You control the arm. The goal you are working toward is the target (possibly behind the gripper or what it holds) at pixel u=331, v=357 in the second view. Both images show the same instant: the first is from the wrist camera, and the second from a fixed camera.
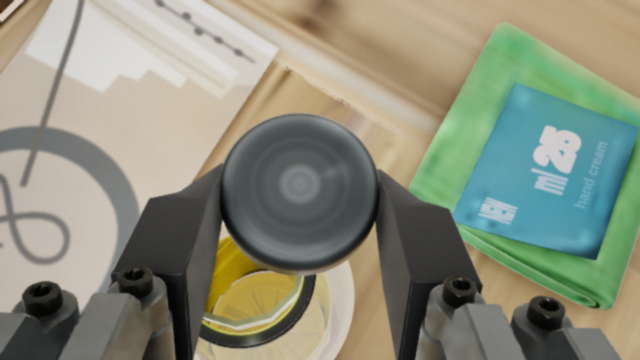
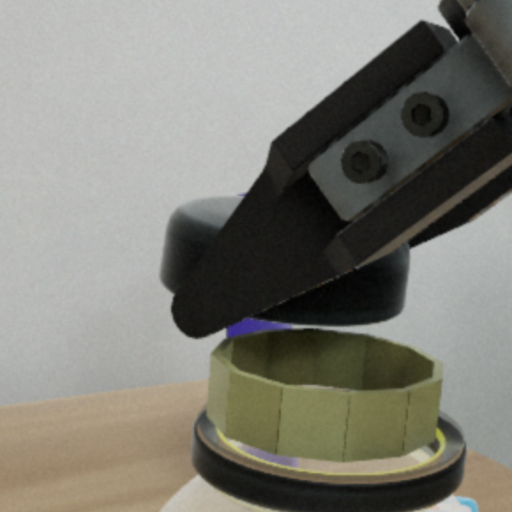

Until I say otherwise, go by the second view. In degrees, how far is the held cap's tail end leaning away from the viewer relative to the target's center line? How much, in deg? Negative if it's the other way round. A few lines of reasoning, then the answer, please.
If it were straight, the held cap would be seen about 78° from end-on
It's seen about 76° from end-on
Its tail end leans 78 - 76 = 2° toward the viewer, so its leading end points away from the viewer
Final answer: -2

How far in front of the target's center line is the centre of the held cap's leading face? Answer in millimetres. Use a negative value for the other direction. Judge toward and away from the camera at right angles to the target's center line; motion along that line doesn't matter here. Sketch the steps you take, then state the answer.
The second view: leading end at (284, 292), target at (331, 357)
The first view: leading end at (299, 198), target at (240, 257)
Let g be the gap along the axis, d the offset away from the second view's camera, and s the offset to the right in the second view
s ≈ -8.4 mm
In the second view it looks 10.3 mm out along the axis: 0.96 g + 0.27 d + 0.01 s = 10.3
In the first view it looks 19.8 mm across the axis (right is positive): 1.0 d - 0.04 s = 19.8
Solving: g = 5.3 mm, d = 19.5 mm
Final answer: -19.5

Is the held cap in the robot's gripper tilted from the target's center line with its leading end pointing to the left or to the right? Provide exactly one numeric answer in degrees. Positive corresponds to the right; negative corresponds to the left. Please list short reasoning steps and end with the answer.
Leading end at (284, 292)
10 mm back along its center line: (292, 234)
If it were straight, that would be at (289, 233)
The difference has a component of 2.6 px to the right
At about 6.06 px/mm, that's 2.6 / 6.06 = 0.4 mm
Its tail end leans asin(0.4 / 10) = 2° that way, so its leading end points to the left
Final answer: -2
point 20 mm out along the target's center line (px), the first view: (233, 239)
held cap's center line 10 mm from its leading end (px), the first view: (299, 187)
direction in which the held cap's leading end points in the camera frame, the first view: [-0.05, 0.29, 0.96]
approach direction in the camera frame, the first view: [-0.05, 0.34, 0.94]
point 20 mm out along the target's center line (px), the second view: (344, 228)
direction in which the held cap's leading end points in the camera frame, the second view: [-0.16, 0.97, 0.18]
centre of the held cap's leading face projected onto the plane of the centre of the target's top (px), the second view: (281, 322)
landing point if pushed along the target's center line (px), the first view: (299, 204)

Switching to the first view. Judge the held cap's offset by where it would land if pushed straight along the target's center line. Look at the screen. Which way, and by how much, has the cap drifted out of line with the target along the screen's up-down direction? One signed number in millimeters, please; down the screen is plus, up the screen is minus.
-14.8 mm

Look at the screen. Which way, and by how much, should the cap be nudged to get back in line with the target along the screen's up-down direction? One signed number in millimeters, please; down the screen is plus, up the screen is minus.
+14.8 mm
